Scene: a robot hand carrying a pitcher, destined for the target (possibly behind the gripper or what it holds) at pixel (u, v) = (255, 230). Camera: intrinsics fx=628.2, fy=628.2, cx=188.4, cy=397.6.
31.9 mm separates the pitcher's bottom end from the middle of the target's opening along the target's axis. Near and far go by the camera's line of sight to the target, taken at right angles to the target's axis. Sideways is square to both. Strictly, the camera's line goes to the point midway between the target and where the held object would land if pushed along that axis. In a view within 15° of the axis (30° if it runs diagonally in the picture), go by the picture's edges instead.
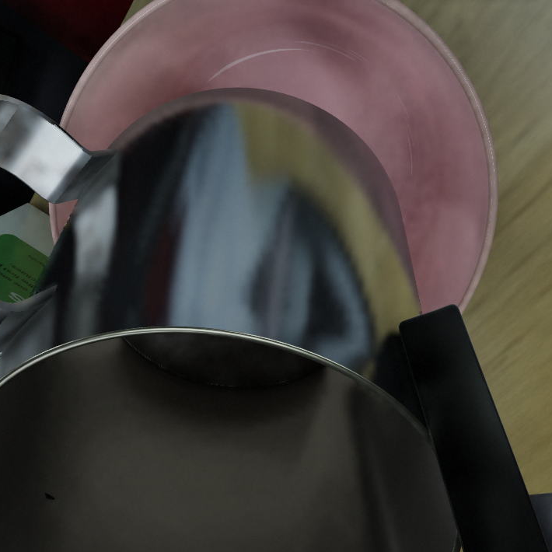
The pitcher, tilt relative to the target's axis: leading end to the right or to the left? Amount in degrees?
9° left
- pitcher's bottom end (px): (235, 261)
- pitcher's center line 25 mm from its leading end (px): (227, 316)
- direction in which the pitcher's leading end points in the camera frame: [0.12, -0.63, 0.77]
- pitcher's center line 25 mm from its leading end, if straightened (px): (216, 296)
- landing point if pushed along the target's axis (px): (253, 228)
